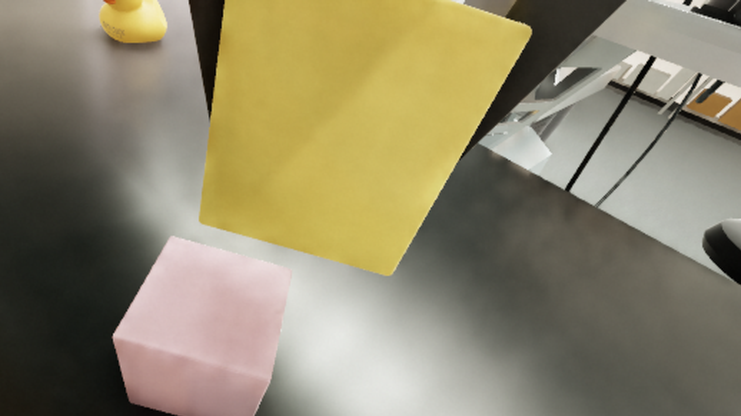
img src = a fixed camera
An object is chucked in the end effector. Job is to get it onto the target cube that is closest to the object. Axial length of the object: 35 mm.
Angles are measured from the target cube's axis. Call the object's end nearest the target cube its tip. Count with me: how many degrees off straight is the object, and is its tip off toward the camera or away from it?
11 degrees, toward the camera.

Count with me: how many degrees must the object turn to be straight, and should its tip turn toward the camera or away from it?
11 degrees, away from the camera.

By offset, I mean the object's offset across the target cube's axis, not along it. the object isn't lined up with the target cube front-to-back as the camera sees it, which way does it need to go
forward, toward the camera

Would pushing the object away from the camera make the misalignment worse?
Yes

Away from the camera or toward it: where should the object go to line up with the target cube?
Toward it

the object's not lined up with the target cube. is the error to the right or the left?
to the right

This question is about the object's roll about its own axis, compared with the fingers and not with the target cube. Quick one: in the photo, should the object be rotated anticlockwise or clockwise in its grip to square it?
It should be rotated clockwise in its grip.
